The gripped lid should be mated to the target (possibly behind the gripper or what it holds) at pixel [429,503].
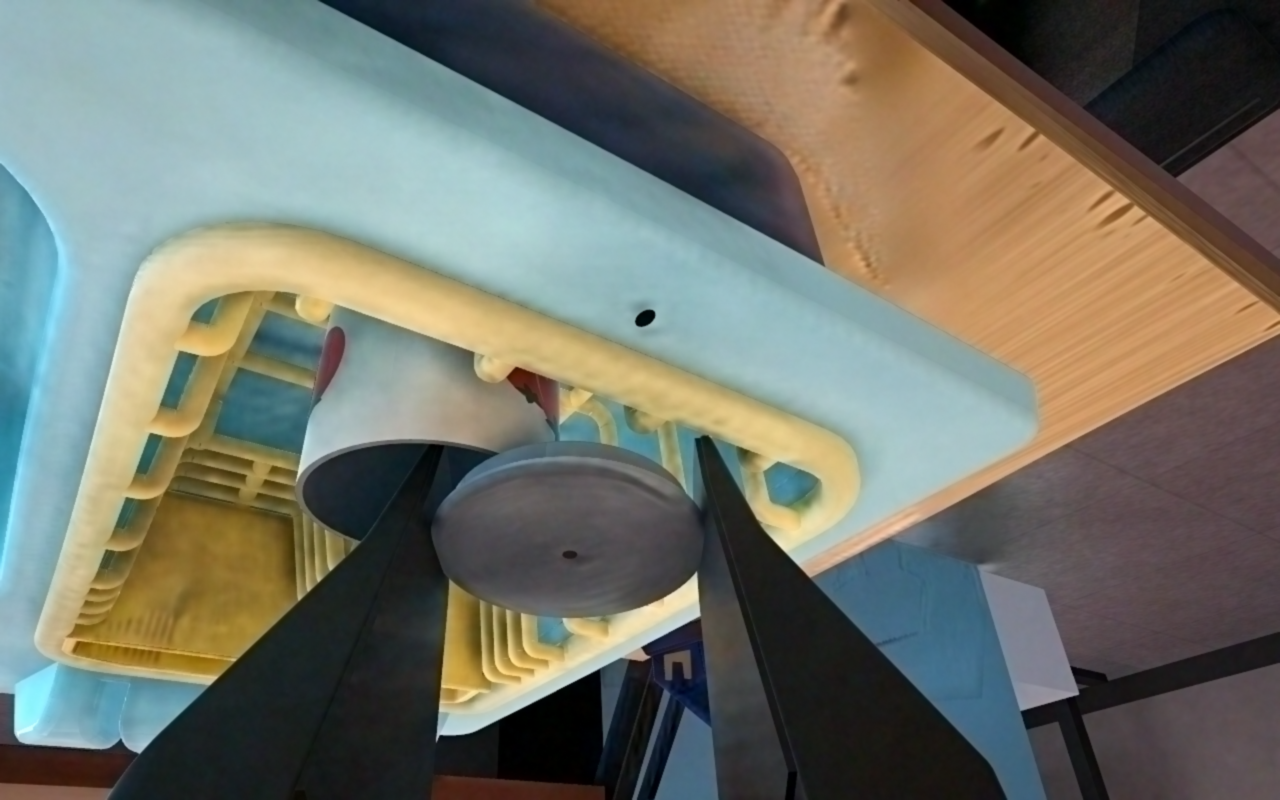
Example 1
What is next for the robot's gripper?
Tilt the gripped lid's back end 2.6 deg right and 8.3 deg away from the camera, pivoting on its leading end. Shift the gripped lid 24.5 mm left and 4.4 mm away from the camera. Then push it straight in.
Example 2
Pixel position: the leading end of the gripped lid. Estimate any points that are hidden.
[571, 516]
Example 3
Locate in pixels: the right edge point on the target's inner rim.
[550, 505]
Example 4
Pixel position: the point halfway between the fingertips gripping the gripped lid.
[578, 466]
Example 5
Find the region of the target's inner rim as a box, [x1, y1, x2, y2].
[301, 439, 550, 552]
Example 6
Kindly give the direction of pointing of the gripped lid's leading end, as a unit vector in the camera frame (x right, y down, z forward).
[-0.03, -0.73, 0.68]
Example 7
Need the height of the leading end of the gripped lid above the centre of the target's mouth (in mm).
4.2 mm
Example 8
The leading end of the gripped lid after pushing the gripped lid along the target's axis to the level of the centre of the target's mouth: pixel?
[571, 494]
